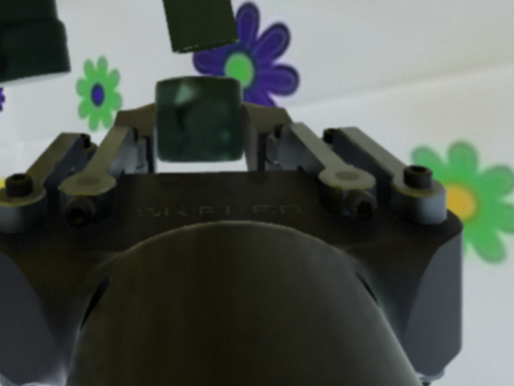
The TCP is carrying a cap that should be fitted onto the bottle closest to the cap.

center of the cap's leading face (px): (198, 79)
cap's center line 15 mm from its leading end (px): (199, 121)
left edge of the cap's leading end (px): (156, 80)
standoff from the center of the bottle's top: 10.8 mm
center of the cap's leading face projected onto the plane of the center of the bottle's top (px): (192, 50)

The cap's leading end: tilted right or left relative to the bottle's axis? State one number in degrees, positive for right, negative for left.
10

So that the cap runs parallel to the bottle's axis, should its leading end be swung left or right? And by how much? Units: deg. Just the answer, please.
10° left

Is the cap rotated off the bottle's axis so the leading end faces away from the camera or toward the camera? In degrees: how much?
3° away

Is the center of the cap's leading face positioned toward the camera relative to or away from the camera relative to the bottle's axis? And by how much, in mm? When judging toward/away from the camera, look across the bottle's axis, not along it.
Can't tell exactly from this view: probably between 8.0 mm toward and 14.0 mm away. A closer look or another angle would help.

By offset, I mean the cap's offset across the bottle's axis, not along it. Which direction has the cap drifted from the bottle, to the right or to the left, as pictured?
It has drifted to the left.
